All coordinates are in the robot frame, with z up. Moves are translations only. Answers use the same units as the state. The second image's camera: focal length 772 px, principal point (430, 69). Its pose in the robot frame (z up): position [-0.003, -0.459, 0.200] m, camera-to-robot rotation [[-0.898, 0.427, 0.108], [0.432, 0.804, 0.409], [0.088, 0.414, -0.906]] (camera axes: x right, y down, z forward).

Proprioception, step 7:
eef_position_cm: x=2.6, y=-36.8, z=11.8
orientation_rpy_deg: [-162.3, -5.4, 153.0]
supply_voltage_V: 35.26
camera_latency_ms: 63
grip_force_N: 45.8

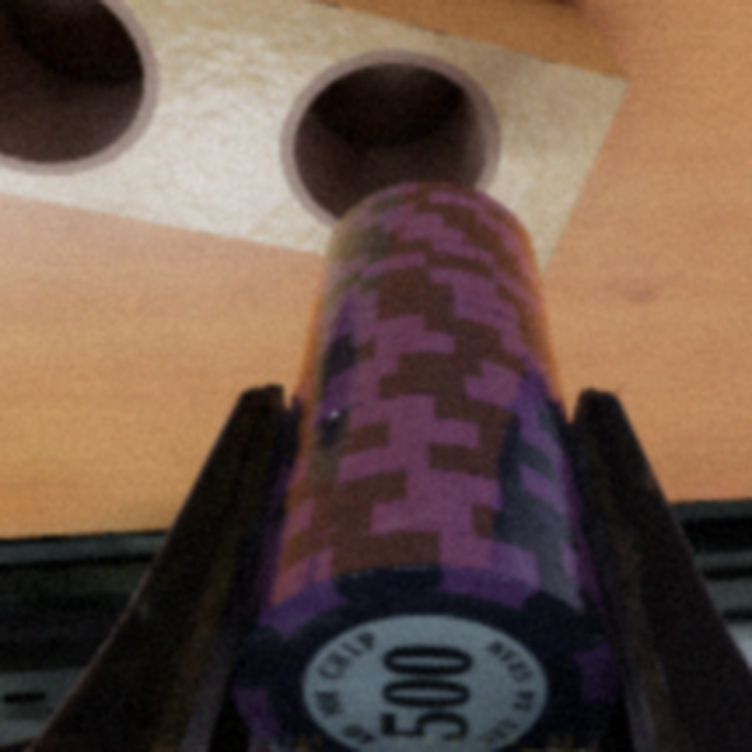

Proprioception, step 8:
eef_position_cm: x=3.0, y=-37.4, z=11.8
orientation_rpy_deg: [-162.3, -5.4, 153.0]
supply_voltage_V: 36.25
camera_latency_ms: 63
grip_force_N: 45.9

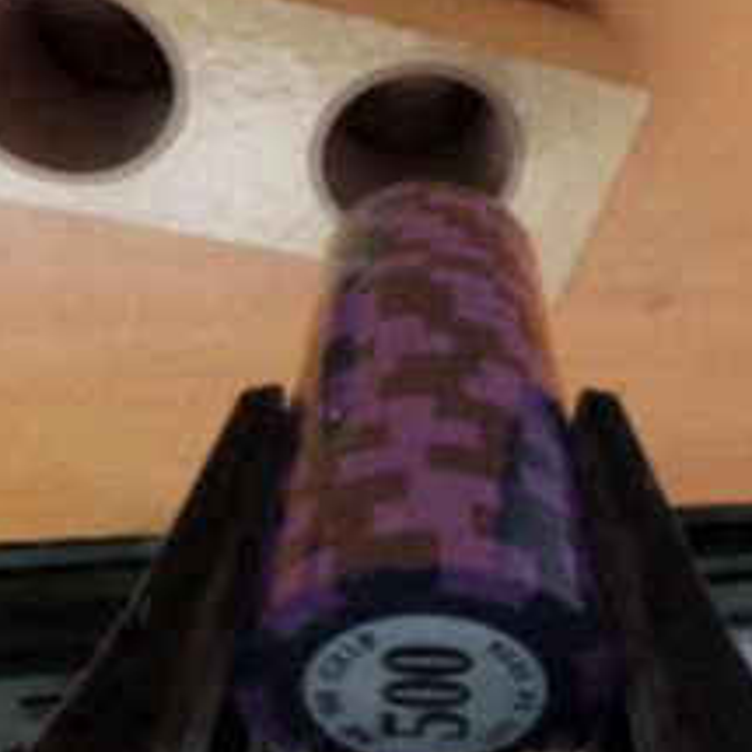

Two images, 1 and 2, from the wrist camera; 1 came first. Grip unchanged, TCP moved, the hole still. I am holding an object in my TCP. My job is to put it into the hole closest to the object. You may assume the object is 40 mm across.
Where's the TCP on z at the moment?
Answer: 11.8

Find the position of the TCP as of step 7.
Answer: x=2.6, y=-36.8, z=11.8

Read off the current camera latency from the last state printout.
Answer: 63 ms

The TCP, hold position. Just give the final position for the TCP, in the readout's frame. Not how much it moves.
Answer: x=3.0, y=-37.4, z=11.8

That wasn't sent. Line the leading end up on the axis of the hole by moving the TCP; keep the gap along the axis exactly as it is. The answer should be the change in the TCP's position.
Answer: x=-0.1, y=-0.1, z=0.0
